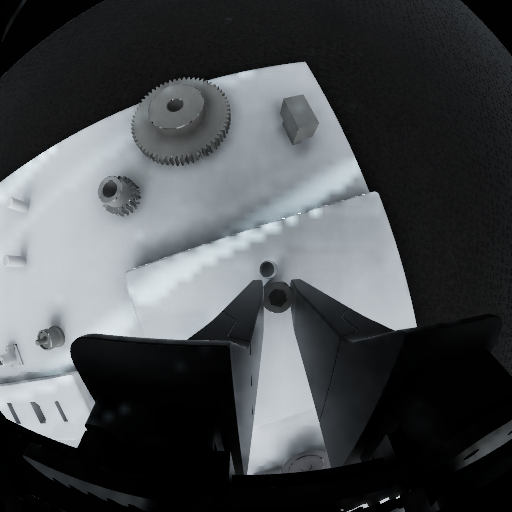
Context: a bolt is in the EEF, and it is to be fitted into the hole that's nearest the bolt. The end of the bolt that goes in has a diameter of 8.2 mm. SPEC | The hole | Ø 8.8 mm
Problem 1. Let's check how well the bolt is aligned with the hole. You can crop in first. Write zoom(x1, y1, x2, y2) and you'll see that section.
zoom(210, 240, 310, 340)
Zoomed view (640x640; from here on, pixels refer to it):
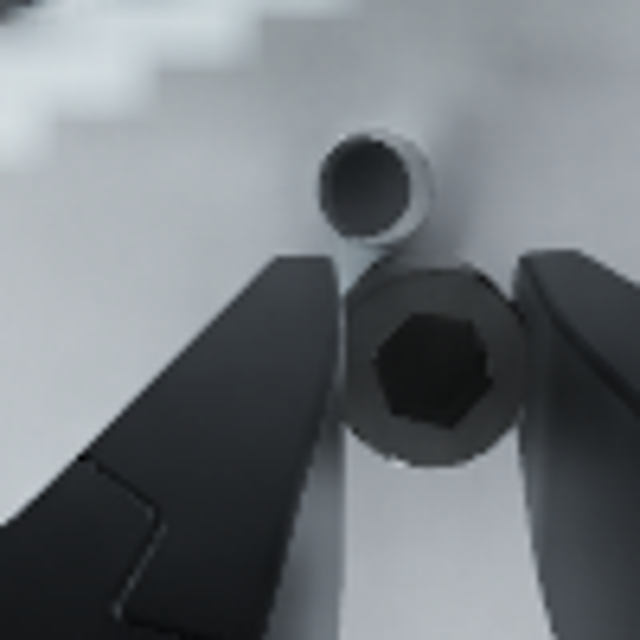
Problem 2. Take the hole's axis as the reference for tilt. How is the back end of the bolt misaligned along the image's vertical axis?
Tilted down
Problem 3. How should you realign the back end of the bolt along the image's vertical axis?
Tilt it up
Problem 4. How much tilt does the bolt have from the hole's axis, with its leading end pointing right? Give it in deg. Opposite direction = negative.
2
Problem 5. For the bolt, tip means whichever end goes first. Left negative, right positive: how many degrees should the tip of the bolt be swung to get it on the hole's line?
-2°
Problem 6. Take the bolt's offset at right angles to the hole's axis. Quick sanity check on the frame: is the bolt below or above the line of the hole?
Below
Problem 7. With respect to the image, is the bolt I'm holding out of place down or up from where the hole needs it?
down
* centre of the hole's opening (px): (375, 186)
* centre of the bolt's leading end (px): (402, 304)
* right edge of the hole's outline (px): (432, 186)
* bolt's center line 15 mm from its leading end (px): (416, 335)
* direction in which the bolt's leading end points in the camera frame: [0.00, -0.02, 1.00]
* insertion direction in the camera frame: [-0.05, 0.06, 1.00]
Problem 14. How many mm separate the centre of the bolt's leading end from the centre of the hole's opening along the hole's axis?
Can't tell exactly from nearly end-on: roughly 0 to 7 mm. A look from the side would help.
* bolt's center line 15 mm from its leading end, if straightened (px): (426, 318)
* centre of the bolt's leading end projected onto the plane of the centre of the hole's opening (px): (400, 304)
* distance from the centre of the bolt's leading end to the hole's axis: 10 mm
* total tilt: 5 degrees
